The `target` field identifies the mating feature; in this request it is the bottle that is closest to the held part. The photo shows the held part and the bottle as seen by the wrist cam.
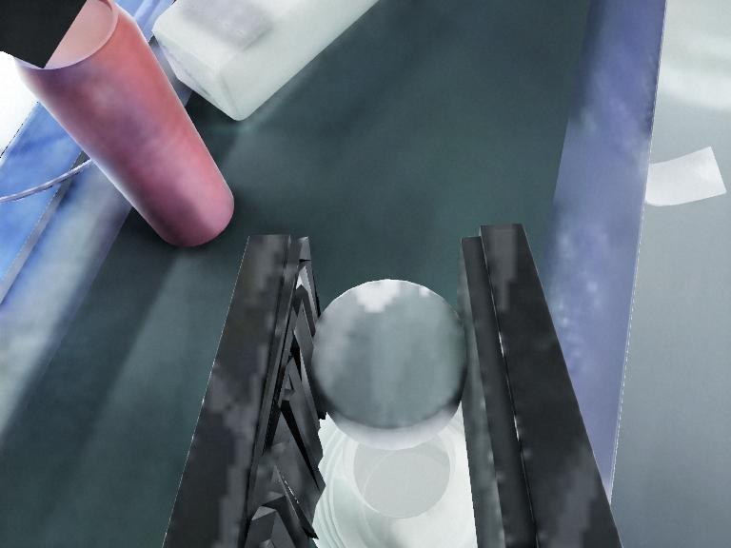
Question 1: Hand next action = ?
Swing the held part's tail end 7° toward the bottom of the picture, pivoting on its leading end. Shift the held part 0.1 cm to the right and 1.1 cm toward the bottom of the picture. Then guide it straight on.
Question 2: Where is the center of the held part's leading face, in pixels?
(391, 378)
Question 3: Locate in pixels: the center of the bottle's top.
(398, 455)
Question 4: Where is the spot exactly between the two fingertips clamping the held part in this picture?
(387, 294)
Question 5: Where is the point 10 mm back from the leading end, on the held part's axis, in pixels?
(388, 356)
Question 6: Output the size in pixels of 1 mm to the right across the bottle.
5.2
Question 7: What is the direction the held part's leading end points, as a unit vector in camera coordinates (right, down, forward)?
[0.08, 0.51, 0.86]
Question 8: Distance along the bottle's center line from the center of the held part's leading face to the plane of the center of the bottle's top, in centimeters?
Unclear from nearly end-on: roughly 1 to 2.2 cm. A side view would help.
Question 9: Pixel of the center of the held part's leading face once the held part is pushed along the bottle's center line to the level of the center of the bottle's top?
(394, 398)
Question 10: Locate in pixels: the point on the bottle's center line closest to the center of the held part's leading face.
(395, 443)
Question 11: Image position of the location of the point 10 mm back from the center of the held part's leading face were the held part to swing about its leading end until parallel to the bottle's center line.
(388, 363)
